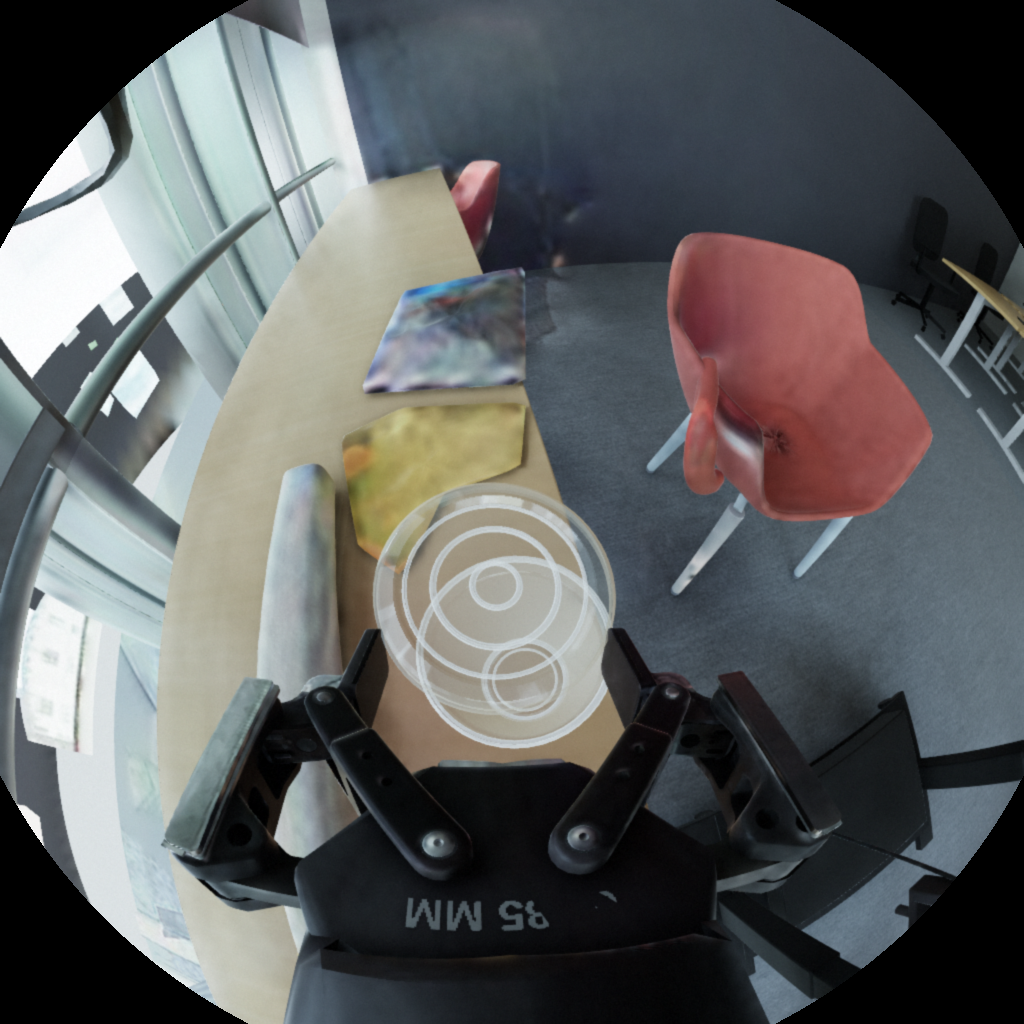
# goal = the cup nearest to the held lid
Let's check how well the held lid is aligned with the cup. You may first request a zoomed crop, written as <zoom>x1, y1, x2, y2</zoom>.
<zoom>300, 410, 730, 840</zoom>
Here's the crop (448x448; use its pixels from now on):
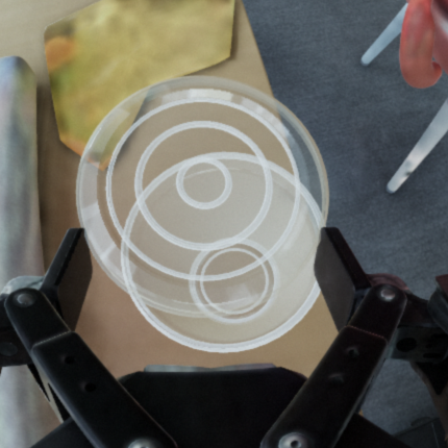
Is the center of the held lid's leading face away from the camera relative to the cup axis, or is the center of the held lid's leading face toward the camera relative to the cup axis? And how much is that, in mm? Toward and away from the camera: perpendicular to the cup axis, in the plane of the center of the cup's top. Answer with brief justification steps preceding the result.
Bottom at [203, 189], cup at [222, 246]
Gap along the axis ≈ 30.6 mm
Pushed straight on, it lands at [211, 212]
Its miss has a component of 36.7 px away from the camera
Scale that way ≈ 2.16 px/mm
Offset = 36.7 / 2.16 = 17.0 mm
Answer: Away, 17.0 mm
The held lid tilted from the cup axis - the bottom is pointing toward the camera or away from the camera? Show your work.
Bottom at [203, 189]
10 mm back along its center line: [204, 180]
If it were straight, that would be at [200, 179]
The difference has a component of 1.8 px toward the camera
At about 2.57 px/mm, that's 1.8 / 2.57 = 0.7 mm
Its upper end leans asin(0.7 / 10) = 4° that way, so its bottom points away from the camera
Answer: Away
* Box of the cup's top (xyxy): [120, 152, 327, 351]
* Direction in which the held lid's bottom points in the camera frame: [-0.09, 0.50, 0.86]
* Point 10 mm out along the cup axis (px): [220, 242]
